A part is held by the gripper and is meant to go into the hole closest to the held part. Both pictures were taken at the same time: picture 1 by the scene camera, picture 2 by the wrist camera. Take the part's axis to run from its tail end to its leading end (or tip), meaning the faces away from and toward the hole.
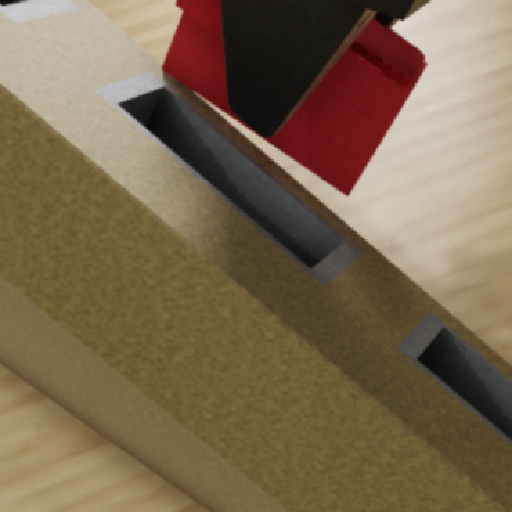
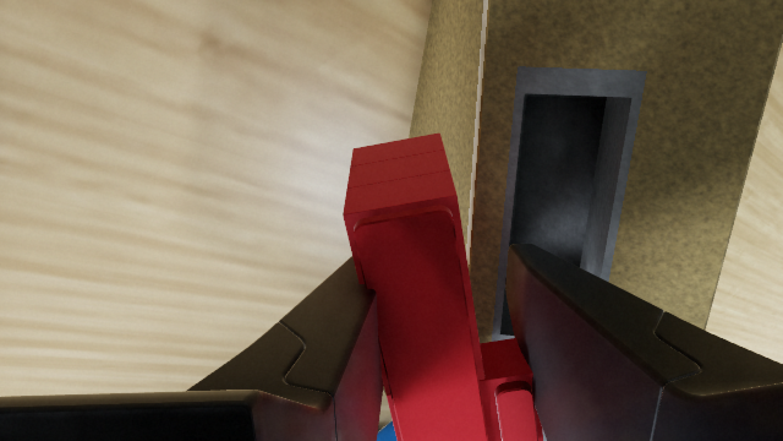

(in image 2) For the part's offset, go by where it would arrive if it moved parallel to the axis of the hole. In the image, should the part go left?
No
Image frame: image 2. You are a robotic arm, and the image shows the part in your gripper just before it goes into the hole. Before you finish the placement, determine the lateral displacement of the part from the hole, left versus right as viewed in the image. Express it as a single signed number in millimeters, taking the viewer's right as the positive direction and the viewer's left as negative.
-26.9 mm
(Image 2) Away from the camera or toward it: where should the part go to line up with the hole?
Toward it
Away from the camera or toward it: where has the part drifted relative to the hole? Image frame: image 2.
Away from it
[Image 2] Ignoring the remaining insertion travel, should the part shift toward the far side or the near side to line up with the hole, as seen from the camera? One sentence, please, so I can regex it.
It should shift toward the near side.
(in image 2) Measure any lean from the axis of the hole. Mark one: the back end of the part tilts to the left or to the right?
right
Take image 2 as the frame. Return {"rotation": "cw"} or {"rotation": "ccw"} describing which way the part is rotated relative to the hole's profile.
{"rotation": "ccw"}
